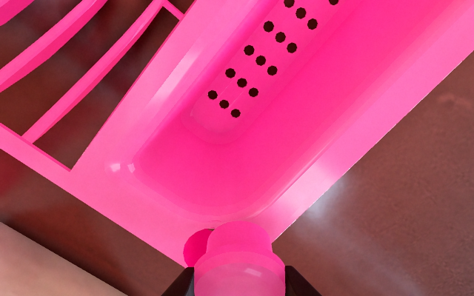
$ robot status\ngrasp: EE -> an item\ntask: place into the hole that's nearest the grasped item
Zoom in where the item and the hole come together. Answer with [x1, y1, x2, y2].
[130, 96, 330, 296]
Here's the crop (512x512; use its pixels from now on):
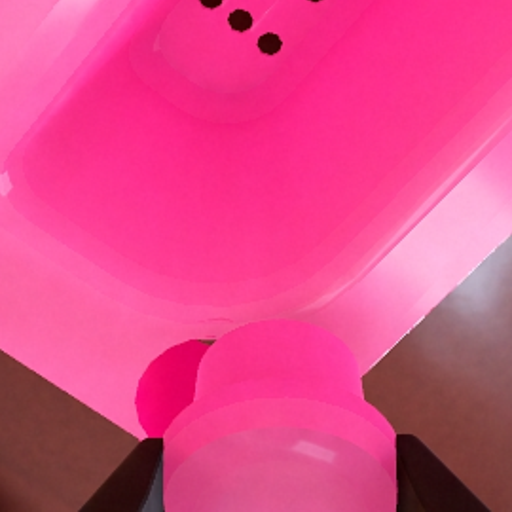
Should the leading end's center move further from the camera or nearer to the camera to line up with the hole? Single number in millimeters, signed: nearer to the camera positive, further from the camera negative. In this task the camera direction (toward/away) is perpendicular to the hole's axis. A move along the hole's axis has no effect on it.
-9.0
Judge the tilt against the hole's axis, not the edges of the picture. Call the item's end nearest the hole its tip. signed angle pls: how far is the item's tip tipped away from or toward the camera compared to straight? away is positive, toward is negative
-9°
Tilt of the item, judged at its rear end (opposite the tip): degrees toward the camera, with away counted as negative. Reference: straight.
-9°
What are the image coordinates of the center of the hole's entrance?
x=218, y=404
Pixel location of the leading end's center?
x=278, y=381
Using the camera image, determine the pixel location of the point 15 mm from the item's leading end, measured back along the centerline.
x=279, y=473
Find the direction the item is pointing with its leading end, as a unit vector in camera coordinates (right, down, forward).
[0.00, -0.50, 0.87]
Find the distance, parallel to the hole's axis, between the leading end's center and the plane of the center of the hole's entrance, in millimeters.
6.4 mm
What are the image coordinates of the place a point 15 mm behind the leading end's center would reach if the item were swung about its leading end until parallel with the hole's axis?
x=279, y=459
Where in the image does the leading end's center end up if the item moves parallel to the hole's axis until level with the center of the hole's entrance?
x=278, y=353
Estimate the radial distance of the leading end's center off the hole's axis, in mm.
12.2
